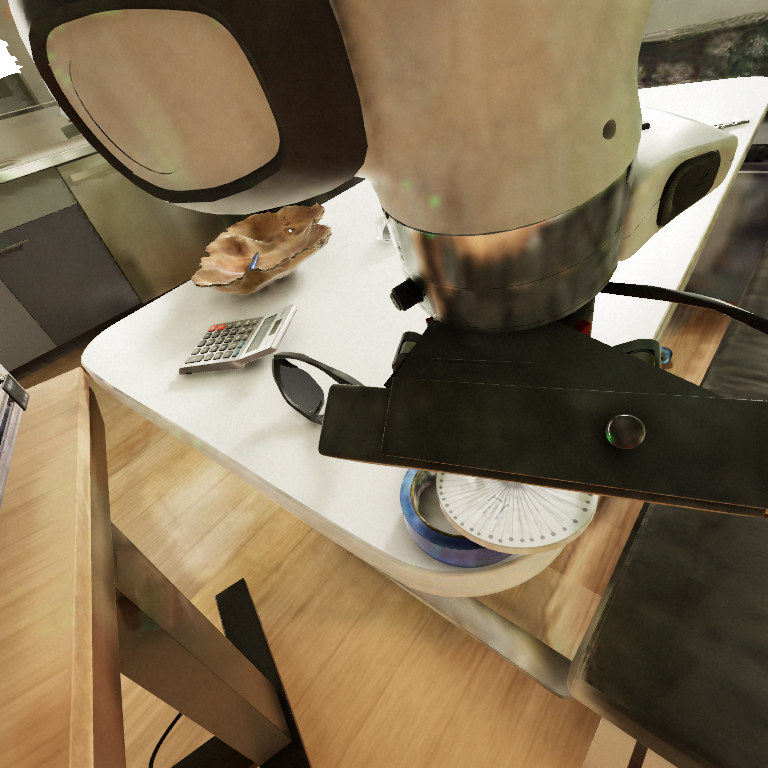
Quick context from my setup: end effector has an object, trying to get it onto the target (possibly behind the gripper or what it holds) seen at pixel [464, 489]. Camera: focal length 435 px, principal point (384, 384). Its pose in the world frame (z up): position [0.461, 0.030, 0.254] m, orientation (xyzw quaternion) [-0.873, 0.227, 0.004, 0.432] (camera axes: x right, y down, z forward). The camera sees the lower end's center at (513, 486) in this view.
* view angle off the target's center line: 35.9°
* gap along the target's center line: 13.3 mm
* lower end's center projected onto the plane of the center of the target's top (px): (513, 497)
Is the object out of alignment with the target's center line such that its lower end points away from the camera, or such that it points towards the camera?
towards
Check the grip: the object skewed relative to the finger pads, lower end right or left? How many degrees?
Unclear from this view: probably between 11.0° left and 29.0° right. A closer look or another angle would help.
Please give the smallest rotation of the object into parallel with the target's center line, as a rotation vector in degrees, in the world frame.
[3, -2, 0]
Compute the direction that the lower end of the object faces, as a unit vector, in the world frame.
[-0.04, -0.05, -1.00]
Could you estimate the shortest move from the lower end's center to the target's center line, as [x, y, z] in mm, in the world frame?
[-24.7, 24.2, 0.0]
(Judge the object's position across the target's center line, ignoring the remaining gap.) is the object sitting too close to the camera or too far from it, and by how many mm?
too close to the camera, 8.6 mm
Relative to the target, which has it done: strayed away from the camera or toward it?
toward
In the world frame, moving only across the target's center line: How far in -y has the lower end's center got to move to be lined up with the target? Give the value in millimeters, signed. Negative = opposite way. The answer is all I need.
-24.2
